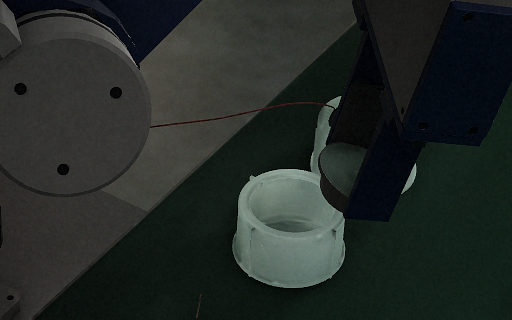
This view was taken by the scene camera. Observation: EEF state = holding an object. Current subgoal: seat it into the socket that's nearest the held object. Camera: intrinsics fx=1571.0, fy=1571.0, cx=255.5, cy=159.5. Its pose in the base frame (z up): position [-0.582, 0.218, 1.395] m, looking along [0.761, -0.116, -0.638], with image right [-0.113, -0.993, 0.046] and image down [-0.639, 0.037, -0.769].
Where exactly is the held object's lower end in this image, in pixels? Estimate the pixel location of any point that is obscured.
(345, 197)
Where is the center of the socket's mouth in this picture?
(292, 202)
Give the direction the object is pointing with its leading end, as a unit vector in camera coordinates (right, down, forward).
[-0.40, 0.70, 0.59]
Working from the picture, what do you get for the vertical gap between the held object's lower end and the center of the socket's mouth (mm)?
5.2 mm
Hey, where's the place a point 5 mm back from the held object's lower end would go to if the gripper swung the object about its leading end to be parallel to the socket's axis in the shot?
(345, 190)
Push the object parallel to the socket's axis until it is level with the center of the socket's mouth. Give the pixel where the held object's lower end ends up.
(344, 204)
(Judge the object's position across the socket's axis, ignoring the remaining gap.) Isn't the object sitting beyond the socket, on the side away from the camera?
Yes
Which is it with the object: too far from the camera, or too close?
Too far from the camera, 3.3 mm.
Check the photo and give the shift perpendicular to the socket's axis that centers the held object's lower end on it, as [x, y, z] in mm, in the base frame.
[3.0, 30.2, 0.0]
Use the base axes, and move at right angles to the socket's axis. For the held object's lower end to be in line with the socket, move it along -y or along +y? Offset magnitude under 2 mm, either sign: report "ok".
+y
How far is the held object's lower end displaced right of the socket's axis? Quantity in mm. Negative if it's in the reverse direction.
30.1
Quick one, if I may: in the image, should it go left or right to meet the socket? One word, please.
left
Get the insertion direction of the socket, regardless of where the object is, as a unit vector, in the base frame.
[0.00, 0.00, -1.00]
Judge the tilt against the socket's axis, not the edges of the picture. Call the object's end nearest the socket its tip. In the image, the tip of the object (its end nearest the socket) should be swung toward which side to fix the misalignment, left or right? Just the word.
right
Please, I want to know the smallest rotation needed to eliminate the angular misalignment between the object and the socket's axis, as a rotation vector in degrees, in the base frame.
[-21, 3, 0]
